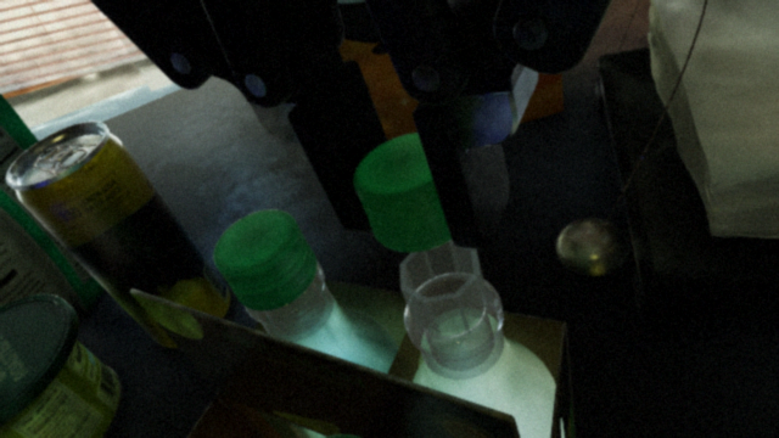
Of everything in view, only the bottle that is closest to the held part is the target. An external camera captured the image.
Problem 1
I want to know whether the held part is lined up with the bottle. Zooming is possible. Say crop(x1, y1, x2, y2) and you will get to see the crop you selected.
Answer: crop(330, 130, 550, 350)
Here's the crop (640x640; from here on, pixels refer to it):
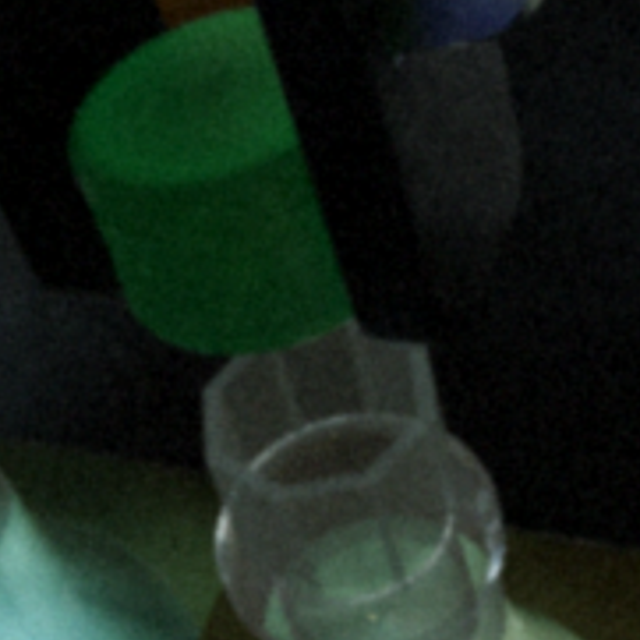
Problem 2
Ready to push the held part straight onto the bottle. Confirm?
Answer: Not yet. Swing the held part's tail end 2° right and 3° toward the camera, pivoting on its lower end. Shift the held part 11.4 mm toward the camera. Then guide it straight on.
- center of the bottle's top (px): [315, 401]
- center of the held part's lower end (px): [275, 260]
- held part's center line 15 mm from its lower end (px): [224, 120]
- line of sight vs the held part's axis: 51°
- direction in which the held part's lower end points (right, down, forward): [0.31, 0.73, 0.61]
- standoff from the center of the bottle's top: 5.8 mm
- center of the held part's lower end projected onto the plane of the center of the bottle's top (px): [290, 307]
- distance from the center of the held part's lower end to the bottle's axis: 11.4 mm
